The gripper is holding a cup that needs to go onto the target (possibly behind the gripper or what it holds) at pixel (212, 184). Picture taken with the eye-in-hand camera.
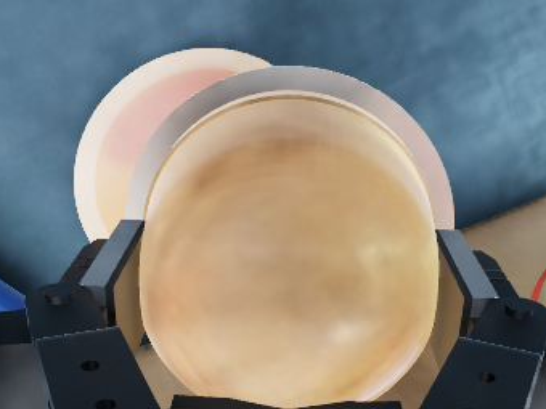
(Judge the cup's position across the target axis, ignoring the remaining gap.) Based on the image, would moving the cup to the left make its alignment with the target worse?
No
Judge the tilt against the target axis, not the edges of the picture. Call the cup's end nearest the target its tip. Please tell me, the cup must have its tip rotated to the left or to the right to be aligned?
To the left.
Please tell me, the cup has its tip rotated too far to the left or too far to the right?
Too far to the right.
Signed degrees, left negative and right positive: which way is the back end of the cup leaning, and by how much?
-19°
